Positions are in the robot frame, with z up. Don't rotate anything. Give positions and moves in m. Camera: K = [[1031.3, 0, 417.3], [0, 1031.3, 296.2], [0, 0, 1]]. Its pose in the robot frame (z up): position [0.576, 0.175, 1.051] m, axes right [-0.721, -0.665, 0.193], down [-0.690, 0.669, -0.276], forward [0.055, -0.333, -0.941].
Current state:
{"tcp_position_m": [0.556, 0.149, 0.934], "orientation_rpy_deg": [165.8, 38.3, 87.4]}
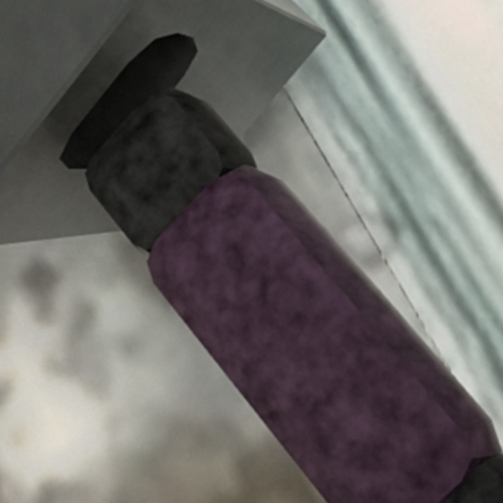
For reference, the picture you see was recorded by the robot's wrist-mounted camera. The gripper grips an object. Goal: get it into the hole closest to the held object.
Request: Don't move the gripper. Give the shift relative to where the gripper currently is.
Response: [0.000, 0.000, 0.000]

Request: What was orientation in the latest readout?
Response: [165.8, 38.3, 87.4]
